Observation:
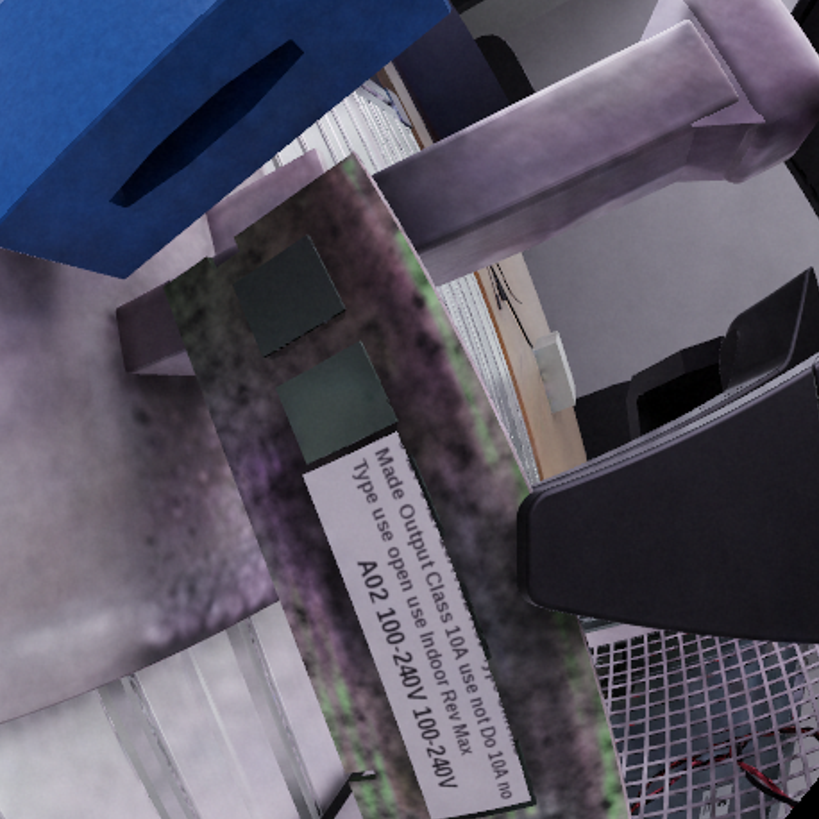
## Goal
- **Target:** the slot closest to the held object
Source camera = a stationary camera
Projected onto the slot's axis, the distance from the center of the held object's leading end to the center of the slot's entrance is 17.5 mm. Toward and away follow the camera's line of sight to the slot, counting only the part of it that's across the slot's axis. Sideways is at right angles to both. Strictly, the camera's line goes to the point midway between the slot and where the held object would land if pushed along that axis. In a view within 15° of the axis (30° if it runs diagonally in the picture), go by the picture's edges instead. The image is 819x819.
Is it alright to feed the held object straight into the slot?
Not yet. Tilt the held object's tail end 2.5° to the right, pivoting on its leading end. Then guide it straight in.
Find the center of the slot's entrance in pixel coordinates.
(202, 129)
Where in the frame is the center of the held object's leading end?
(255, 224)
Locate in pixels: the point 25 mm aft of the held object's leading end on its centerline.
(337, 405)
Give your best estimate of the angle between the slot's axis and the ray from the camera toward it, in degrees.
50.3
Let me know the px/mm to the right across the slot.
7.0
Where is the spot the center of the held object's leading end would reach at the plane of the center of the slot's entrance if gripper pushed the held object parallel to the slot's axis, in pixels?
(203, 130)
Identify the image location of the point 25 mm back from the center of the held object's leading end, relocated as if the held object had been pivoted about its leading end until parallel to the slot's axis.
(346, 400)
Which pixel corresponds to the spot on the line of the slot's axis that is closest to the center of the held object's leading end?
(255, 223)
